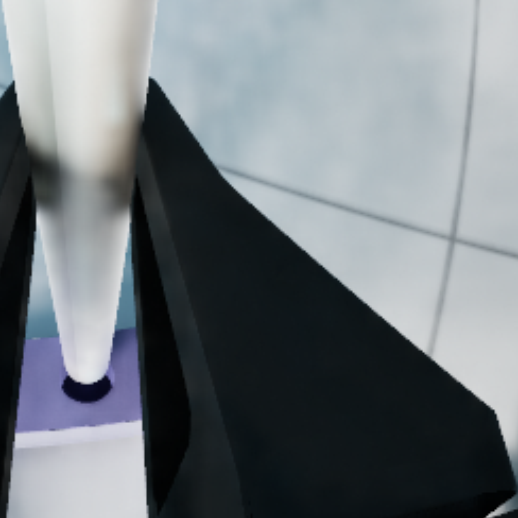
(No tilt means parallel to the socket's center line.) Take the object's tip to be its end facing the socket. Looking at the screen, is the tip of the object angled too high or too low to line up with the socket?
Too high

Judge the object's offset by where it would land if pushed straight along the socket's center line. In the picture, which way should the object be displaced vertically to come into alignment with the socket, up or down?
Down

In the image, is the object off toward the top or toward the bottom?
Top

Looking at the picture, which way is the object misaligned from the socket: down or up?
Up
